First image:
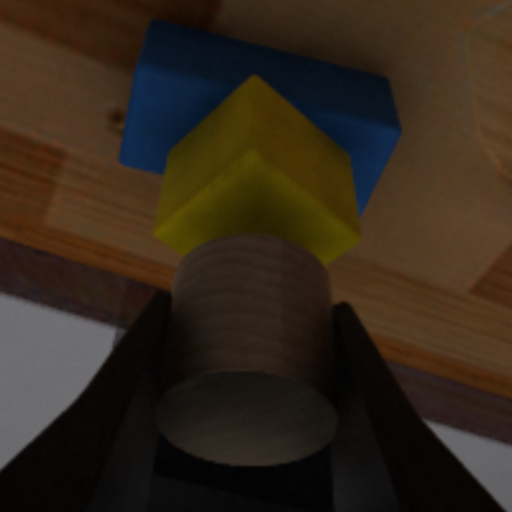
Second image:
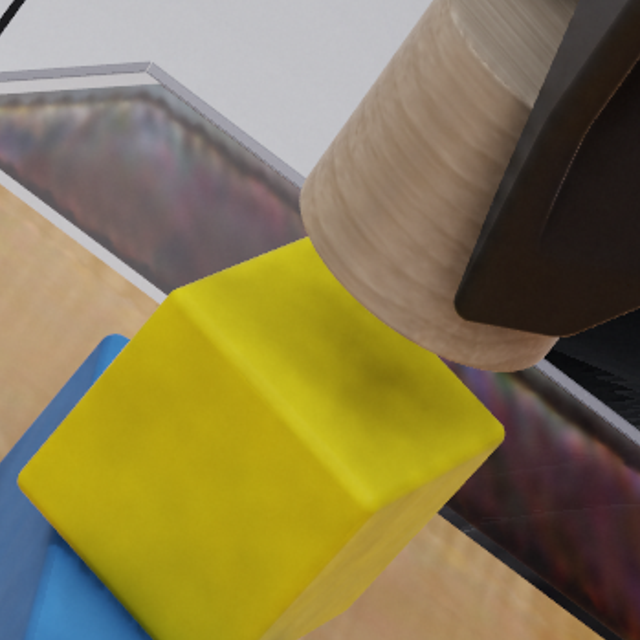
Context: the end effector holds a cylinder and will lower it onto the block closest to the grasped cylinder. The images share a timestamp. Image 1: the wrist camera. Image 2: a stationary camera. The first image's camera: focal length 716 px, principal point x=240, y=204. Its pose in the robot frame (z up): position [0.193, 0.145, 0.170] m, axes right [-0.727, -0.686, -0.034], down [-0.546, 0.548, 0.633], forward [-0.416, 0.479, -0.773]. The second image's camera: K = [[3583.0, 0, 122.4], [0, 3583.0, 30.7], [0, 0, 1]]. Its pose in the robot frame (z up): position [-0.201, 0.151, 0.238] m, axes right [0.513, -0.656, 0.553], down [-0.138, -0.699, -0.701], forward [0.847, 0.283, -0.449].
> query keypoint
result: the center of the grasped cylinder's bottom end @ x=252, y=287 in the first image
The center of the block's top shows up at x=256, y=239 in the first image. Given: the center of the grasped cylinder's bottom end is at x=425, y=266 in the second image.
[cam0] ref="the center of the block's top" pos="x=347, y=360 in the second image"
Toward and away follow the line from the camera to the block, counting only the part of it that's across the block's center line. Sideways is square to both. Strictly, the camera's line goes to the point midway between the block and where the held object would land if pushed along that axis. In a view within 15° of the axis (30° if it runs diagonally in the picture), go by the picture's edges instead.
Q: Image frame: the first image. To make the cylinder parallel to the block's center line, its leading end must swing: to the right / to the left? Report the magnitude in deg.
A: Left, 1°
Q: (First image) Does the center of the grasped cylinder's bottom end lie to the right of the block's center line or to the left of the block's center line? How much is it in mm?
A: Left, 0.7 mm
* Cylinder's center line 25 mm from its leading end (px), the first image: x=246, y=401
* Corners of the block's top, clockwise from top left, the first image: x=149, y=236, x=251, y=150, x=365, y=241, x=261, y=312
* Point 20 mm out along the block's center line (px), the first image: x=255, y=310
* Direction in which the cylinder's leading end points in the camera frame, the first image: [0.05, -0.69, 0.72]
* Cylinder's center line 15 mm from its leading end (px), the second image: x=503, y=161
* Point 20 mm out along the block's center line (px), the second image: x=461, y=231
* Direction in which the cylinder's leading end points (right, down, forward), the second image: [-0.49, 0.74, 0.47]
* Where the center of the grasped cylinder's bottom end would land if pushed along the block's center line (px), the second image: x=346, y=355
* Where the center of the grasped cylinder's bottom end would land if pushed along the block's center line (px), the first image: x=253, y=239
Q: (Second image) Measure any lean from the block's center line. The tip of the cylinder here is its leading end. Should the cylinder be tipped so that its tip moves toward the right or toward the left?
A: Its tip should move toward the left.
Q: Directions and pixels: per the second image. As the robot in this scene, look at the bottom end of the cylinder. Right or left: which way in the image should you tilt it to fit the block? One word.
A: left
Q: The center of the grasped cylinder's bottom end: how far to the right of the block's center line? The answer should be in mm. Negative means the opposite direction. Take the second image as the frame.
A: -0.4
